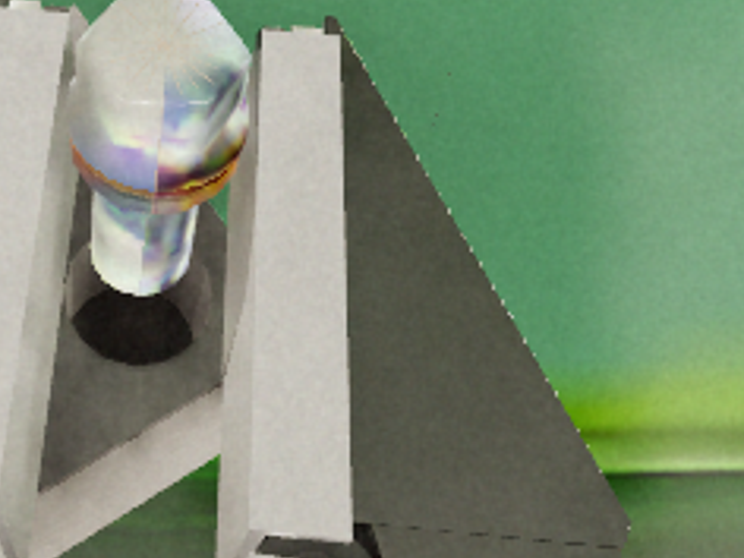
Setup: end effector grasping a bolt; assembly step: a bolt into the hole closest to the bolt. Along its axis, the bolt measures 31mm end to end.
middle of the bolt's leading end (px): (140, 255)
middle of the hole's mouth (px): (138, 292)
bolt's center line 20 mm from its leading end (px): (154, 130)
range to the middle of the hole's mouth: 11.9 cm
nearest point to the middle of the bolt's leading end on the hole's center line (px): (144, 253)
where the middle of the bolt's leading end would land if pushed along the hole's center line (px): (134, 293)
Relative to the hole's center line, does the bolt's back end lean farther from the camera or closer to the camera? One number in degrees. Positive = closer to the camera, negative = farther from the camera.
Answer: -9
